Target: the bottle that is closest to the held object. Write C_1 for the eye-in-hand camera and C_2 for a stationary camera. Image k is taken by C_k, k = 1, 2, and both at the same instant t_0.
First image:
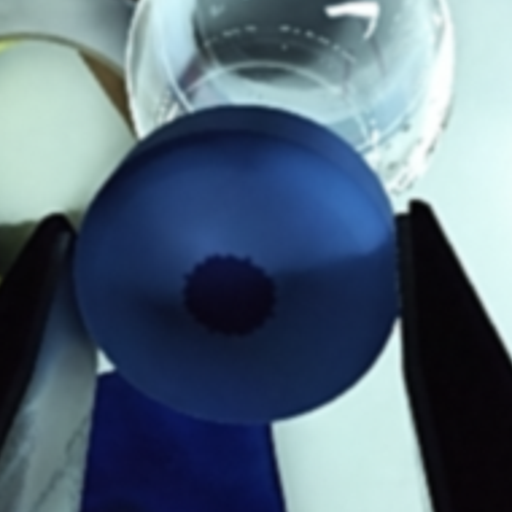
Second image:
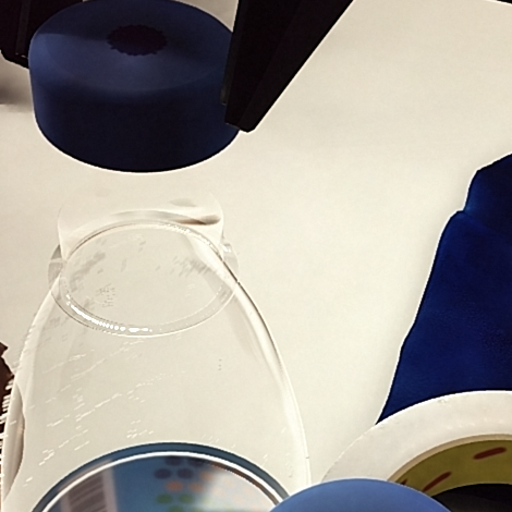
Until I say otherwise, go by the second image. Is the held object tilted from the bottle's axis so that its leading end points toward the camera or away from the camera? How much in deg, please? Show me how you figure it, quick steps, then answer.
Leading end at (141, 114)
10 mm back along its center line: (138, 57)
If it were straight, that would be at (137, 57)
The difference has a component of 0.3 px toward the camera
At about 3.51 px/mm, that's 0.3 / 3.51 = 0.1 mm
Its rear end leans asin(0.1 / 10) = 1° that way, so its leading end points away from the camera
=> 1° away

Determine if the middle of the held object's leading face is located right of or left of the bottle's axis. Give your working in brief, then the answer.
Leading end at (141, 114), bottle at (144, 267)
Gap along the axis ≈ 30.2 mm
Pushed straight on, it lands at (150, 261)
Its miss has a component of 5.8 px right
Scale that way ≈ 5.88 px/mm
Offset = 5.8 / 5.88 = 1.0 mm
=> Right

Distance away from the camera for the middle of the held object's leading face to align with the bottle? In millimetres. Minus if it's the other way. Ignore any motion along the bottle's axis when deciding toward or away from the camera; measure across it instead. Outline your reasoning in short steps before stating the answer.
The second image: leading end at (141, 114), bottle at (144, 267)
The first image: leading end at (247, 244), bottle at (268, 145)
Let g be the gap along the axis, d the offset away from the second image's camera, and s the offset to the right in the second image
s ≈ 1.0 mm
In the second image it looks 23.9 mm out along the axis: 0.76 g + 0.65 d = 23.9
In the first image it looks 0.4 mm across the axis (right is positive): 0.72 d - 0.7 s = 0.4
Solving: g = 30.1 mm, d = 1.5 mm
=> -1.5

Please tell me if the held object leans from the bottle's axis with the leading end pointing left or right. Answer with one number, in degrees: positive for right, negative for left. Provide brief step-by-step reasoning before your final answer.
Leading end at (141, 114)
10 mm back along its center line: (138, 57)
If it were straight, that would be at (137, 57)
The difference has a component of 1.0 px right
At about 6.83 px/mm, that's 1.0 / 6.83 = 0.1 mm
Its rear end leans asin(0.1 / 10) = 1° that way, so its leading end points left
=> -1

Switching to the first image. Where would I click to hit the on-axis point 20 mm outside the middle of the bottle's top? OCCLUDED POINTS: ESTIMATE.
(255, 196)

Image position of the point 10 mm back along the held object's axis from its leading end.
(235, 285)

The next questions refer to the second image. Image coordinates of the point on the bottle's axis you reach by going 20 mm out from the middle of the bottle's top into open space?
(138, 173)

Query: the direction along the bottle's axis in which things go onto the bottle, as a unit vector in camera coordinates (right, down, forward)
[-0.12, 0.71, 0.70]

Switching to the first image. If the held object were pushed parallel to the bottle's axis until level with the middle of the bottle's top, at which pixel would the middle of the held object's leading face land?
(268, 157)
